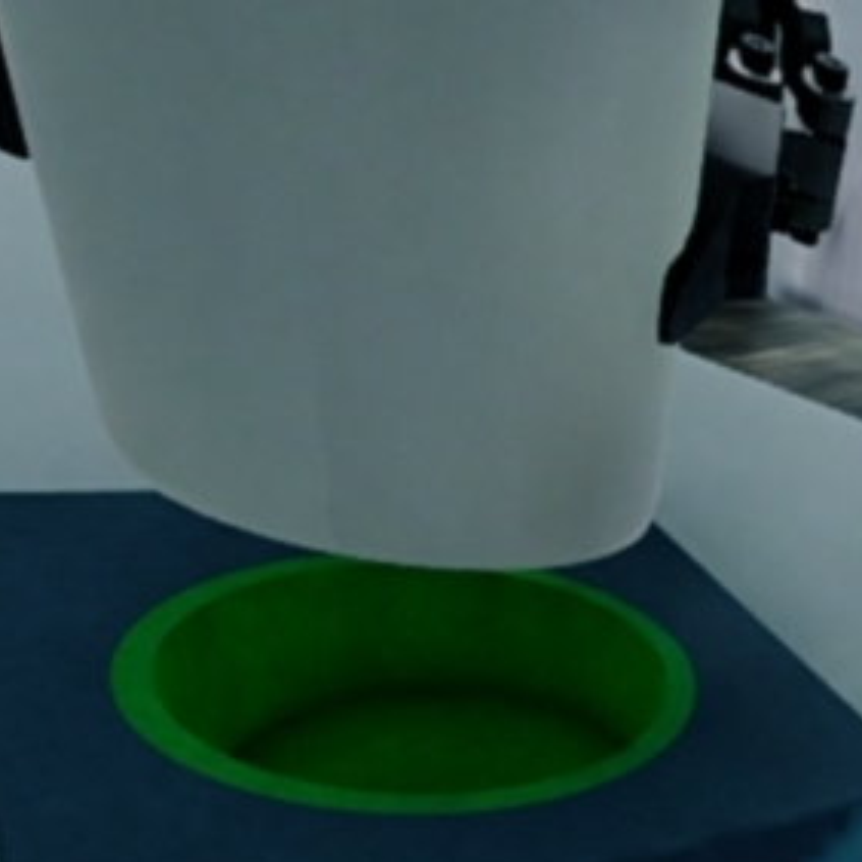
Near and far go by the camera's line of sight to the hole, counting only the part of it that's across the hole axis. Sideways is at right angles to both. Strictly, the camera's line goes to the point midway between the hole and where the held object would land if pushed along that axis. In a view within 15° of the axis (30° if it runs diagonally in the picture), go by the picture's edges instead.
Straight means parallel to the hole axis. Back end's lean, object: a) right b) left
a
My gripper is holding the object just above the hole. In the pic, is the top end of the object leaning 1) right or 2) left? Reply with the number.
1
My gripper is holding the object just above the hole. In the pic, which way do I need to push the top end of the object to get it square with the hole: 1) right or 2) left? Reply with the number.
2
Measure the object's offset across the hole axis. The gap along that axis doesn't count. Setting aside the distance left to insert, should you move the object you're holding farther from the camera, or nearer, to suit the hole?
Nearer
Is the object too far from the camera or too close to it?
Too far from the camera, by 7 mm.
